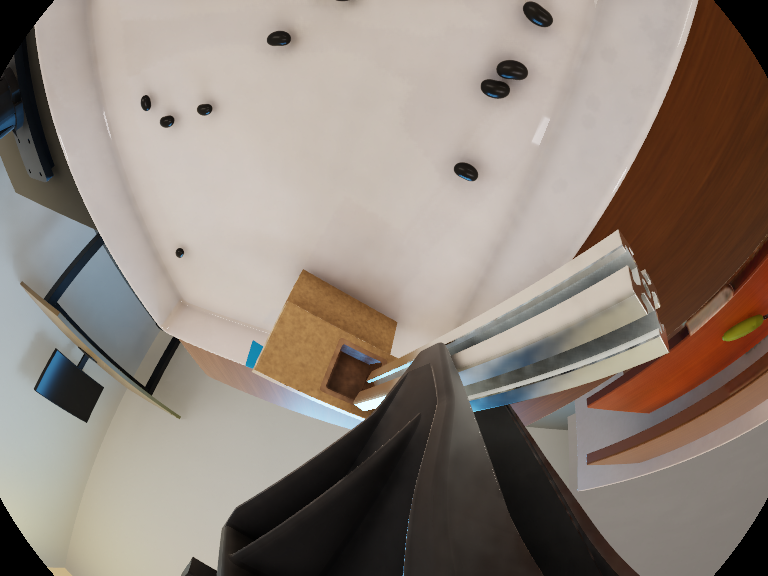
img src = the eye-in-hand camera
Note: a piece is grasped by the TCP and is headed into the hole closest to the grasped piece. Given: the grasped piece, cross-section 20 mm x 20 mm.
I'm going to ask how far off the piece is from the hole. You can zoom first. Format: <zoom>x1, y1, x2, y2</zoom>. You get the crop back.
<zoom>270, 310, 470, 510</zoom>
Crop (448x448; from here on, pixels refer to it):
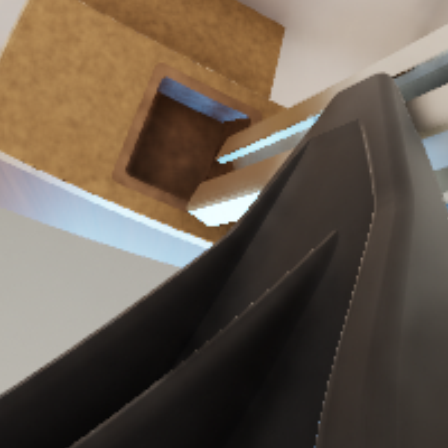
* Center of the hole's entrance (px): (191, 145)
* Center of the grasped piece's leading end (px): (244, 196)
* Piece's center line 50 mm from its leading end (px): (384, 153)
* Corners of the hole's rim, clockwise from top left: (163, 74), (252, 118), (219, 214), (123, 173)
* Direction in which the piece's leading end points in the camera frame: [-0.45, 0.43, 0.78]
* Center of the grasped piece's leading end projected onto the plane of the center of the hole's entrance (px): (236, 196)
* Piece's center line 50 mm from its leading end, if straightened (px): (394, 193)
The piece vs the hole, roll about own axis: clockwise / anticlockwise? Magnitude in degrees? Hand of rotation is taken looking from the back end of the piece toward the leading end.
Clockwise, 13 deg
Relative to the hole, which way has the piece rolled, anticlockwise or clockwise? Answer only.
Clockwise
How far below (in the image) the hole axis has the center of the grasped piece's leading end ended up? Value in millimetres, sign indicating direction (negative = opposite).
12.0
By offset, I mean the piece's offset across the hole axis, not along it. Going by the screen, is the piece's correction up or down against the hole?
The correction is up on the screen.
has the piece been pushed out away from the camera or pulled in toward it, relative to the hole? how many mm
pushed out away from the camera, 10.0 mm
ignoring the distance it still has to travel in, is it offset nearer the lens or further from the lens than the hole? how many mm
further from the lens, 10.0 mm
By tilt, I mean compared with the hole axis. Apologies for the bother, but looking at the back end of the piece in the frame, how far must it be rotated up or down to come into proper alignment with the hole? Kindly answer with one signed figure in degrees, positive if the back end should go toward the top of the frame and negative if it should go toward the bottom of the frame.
-7°
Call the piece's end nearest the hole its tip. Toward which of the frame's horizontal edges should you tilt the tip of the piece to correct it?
Toward the top edge
